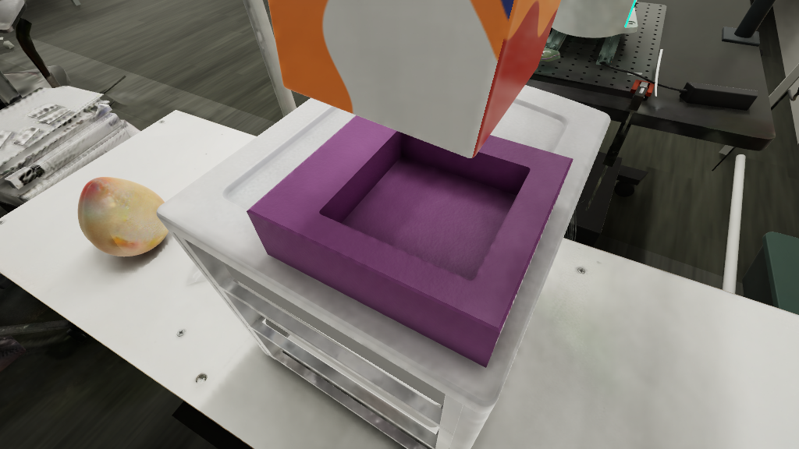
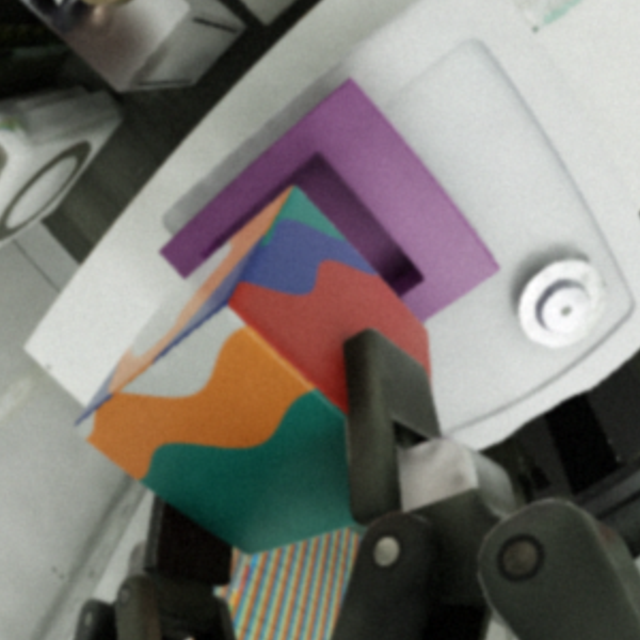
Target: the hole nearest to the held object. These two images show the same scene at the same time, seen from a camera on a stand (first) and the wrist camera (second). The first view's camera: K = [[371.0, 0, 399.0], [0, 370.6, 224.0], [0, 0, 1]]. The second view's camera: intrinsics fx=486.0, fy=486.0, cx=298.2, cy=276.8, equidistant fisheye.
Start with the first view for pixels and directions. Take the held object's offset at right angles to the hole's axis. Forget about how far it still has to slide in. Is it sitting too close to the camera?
Yes

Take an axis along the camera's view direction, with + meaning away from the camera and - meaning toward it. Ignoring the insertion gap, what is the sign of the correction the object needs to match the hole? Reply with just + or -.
+

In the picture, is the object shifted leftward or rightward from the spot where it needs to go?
It's shifted leftward.

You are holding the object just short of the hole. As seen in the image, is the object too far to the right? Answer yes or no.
No

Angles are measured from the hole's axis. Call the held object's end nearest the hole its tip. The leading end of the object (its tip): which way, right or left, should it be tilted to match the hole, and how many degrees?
Right, 5.4°

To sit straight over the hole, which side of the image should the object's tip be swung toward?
Right
